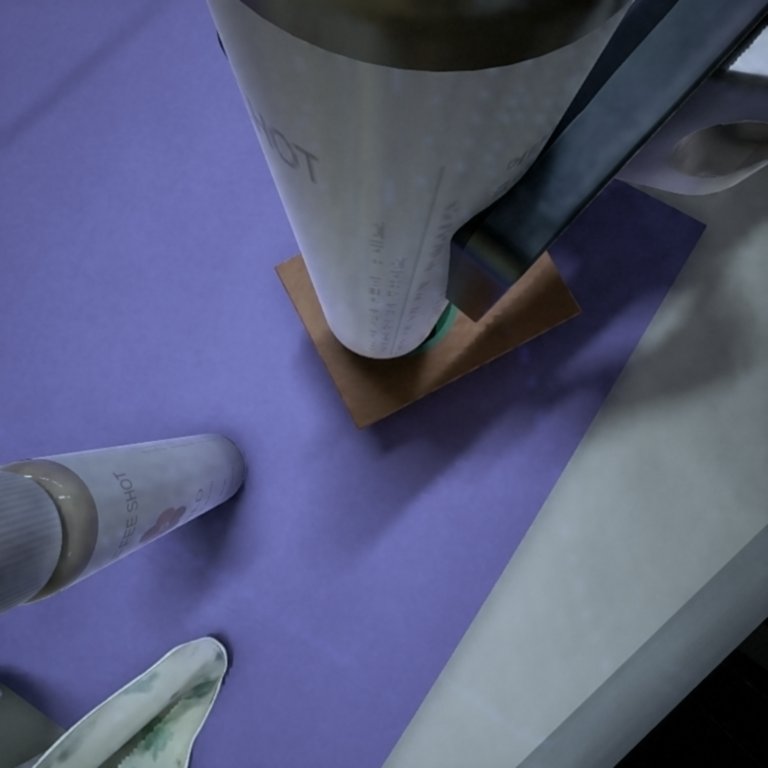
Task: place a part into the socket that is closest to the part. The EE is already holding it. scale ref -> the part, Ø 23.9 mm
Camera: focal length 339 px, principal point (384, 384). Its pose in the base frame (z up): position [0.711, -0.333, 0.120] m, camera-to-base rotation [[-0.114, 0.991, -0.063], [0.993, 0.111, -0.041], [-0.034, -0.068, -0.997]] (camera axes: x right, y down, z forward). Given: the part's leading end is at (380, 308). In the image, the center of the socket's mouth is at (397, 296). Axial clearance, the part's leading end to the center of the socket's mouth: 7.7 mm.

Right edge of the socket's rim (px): (452, 293)
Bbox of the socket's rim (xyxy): [343, 243, 452, 350]
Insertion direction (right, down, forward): [0.03, 0.07, 1.00]
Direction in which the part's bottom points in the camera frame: [-0.04, 0.14, 0.99]
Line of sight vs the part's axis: 21°
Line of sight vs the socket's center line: 18°
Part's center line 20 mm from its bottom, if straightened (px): (375, 272)
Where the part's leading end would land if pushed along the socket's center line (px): (382, 317)
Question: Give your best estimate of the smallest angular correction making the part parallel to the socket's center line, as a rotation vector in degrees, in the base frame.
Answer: [4, 5, 0]
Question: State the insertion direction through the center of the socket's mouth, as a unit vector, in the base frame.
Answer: [0.00, 0.00, -1.00]
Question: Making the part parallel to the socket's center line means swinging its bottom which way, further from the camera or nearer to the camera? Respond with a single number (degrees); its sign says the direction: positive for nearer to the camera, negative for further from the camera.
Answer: -4
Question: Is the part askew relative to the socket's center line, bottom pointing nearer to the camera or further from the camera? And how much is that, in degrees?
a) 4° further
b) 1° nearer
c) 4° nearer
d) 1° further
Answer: c
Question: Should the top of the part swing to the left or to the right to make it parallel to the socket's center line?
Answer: Left
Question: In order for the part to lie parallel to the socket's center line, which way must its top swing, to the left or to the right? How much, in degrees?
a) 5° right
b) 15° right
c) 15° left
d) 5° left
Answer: d
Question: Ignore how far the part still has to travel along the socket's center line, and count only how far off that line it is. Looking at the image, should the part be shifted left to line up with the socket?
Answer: No
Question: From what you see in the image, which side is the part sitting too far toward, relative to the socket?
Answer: The left
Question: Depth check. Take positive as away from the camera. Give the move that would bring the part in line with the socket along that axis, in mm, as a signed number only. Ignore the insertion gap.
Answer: +4.9
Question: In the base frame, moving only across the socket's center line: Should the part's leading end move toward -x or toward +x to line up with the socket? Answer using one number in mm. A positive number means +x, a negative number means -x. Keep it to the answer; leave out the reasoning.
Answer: -5.5
